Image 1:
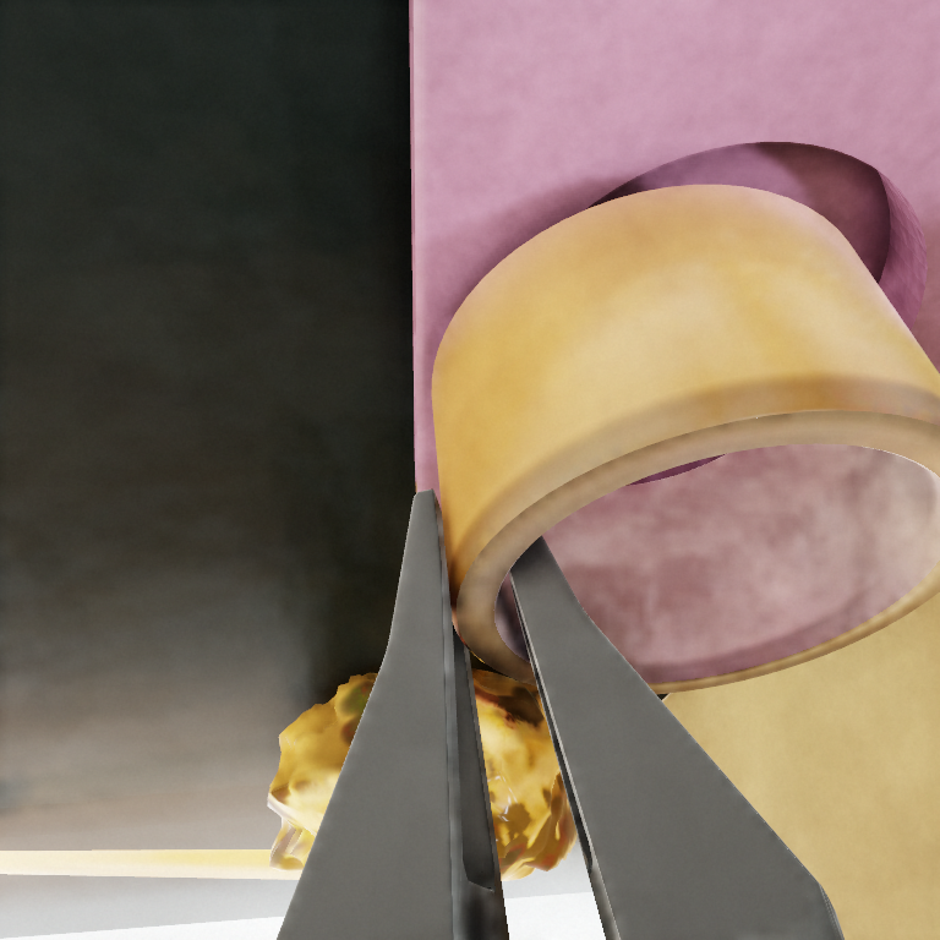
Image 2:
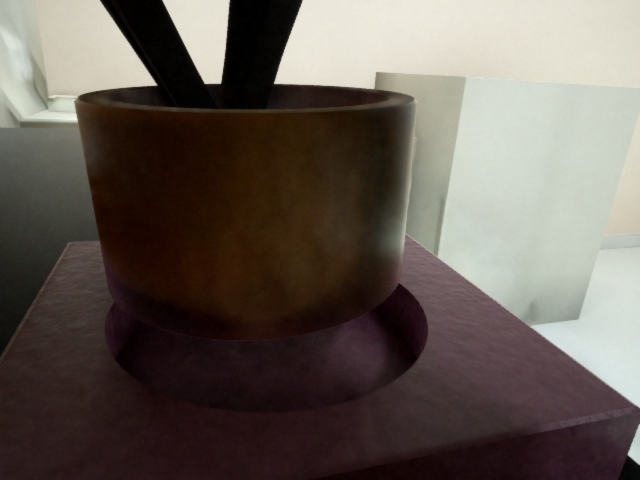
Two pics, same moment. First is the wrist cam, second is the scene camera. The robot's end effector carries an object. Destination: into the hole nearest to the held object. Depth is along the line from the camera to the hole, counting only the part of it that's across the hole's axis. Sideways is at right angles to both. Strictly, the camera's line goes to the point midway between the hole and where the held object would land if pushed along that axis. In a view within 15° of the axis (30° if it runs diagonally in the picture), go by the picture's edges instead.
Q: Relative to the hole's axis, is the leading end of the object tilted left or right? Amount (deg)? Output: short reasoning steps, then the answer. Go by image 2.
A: Leading end at [260, 260]
30 mm back along its center line: [256, 161]
If it were straight, that would be at [261, 160]
The difference has a component of 5.2 px left
At about 3.67 px/mm, that's 5.2 / 3.67 = 1.4 mm
Its tail end leans asin(1.4 / 30) = 3° that way, so its leading end points right
=> right, 3 degrees
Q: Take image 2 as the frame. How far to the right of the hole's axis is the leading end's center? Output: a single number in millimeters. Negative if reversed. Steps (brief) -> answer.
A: Leading end at [260, 260], hole at [272, 304]
Gap along the axis ≈ 7.3 mm
Pushed straight in, it lands at [260, 282]
Its miss has a component of 13.0 px left
Scale that way ≈ 3.46 px/mm
Offset = 13.0 / 3.46 = 3.8 mm
=> -3.8
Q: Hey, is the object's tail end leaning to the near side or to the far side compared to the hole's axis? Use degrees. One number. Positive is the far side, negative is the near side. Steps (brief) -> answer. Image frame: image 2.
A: If it were straight, the object would be seen about 67° from end-on
It's seen about 65° from end-on
Its tail end leans 67 - 65 = 2° to the near side, so its leading end points to the far side
=> -2
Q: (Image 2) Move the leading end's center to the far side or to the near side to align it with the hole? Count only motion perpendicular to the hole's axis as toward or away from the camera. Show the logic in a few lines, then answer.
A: Image 2: leading end at [260, 260], hole at [272, 304]
Image 1: leading end at [643, 377], hole at [704, 348]
Let g be the gap along the axis, d the offset away from image 2's camera, and s the offset to the right in image 2
s ≈ -3.8 mm
In image 2 it looks 13.0 mm out along the axis: 0.88 g + 0.48 d + 0.01 s = 13.0
In image 1 it looks 0.4 mm out along the axis: 0.7 g - 0.49 d - 0.52 s = 0.4
Solving: g = 7.3 mm, d = 13.7 mm
=> near side
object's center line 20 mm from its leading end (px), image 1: [670, 455]
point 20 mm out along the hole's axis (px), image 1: [735, 417]
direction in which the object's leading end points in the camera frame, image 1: [-0.09, -0.78, 0.62]
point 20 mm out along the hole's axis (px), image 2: [274, 236]
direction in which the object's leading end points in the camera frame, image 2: [-0.02, 0.92, 0.38]
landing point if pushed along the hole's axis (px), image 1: [635, 353]
